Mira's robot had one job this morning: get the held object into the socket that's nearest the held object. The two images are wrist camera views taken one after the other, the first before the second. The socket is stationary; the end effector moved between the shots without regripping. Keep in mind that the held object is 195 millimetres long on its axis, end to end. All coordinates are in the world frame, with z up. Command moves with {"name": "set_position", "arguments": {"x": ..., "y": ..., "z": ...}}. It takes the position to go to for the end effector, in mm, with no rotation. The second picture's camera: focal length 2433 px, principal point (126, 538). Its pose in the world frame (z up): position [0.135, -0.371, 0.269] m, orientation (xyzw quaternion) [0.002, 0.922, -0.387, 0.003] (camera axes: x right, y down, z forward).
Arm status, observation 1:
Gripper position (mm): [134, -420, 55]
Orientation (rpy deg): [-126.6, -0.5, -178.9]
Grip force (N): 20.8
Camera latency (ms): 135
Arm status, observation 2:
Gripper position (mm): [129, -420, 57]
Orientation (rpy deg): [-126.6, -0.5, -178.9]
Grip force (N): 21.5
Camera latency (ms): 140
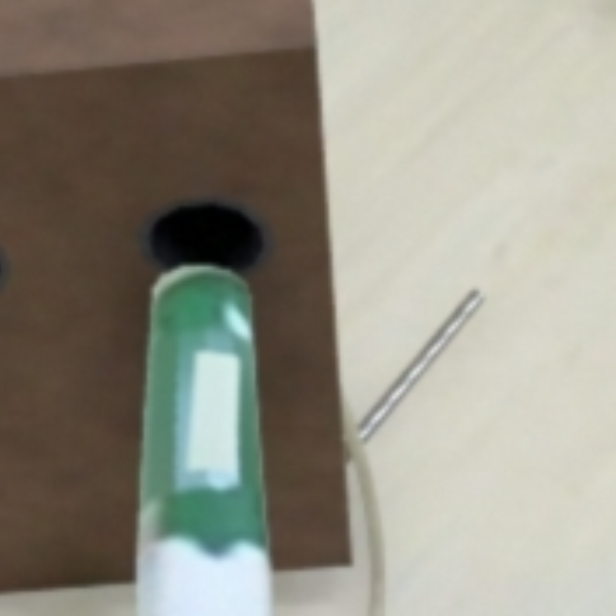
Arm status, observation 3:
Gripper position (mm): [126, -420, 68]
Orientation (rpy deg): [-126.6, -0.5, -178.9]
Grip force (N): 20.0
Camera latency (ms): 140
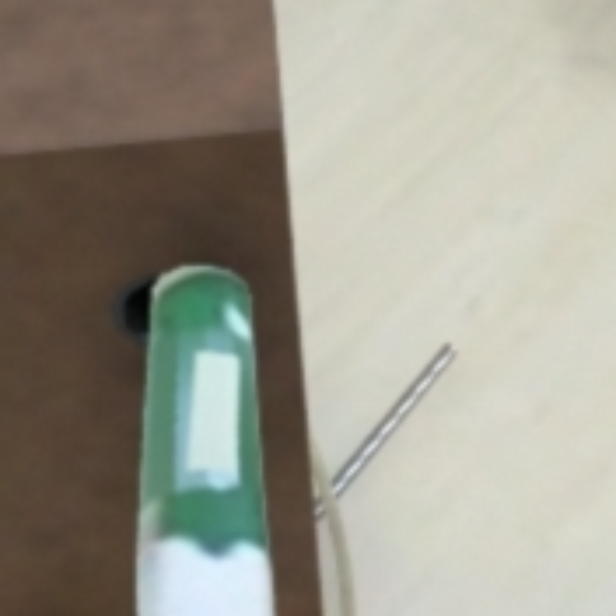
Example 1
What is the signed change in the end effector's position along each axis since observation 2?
[-3, 0, 11]
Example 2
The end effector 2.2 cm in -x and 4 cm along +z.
{"name": "set_position", "arguments": {"x": 104, "y": -420, "z": 108}}
